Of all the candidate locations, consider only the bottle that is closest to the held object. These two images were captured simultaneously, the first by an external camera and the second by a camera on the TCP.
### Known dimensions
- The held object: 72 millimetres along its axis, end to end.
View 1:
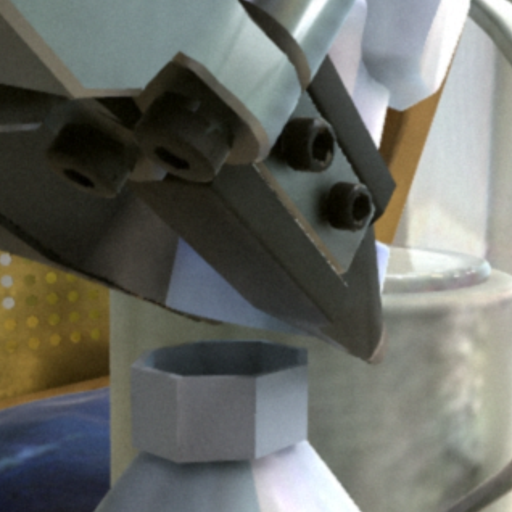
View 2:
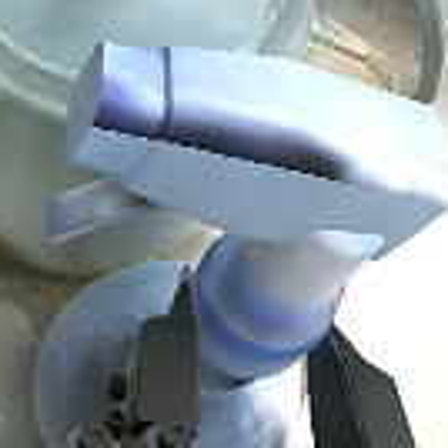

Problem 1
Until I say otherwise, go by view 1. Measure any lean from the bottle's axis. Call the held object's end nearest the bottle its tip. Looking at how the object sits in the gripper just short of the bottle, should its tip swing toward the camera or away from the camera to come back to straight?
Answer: Its tip should swing 6.3° away from the camera.
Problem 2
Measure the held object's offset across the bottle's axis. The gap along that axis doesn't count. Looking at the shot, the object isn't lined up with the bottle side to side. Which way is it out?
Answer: Right
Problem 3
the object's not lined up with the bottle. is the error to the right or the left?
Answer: to the right
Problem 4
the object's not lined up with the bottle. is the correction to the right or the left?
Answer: to the left
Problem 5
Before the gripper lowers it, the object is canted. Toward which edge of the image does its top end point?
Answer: Right
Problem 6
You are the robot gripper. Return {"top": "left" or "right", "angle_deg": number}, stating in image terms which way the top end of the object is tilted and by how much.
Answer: {"top": "right", "angle_deg": 10.7}
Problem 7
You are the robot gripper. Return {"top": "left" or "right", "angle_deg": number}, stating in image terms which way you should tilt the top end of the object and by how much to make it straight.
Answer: {"top": "left", "angle_deg": 10.7}
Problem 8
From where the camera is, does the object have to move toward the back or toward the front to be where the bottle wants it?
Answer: front
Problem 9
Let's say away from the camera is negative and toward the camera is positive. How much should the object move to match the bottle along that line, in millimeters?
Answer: +1.9 mm
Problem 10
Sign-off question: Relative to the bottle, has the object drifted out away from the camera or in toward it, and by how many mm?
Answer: Out away from the camera, 1.9 mm
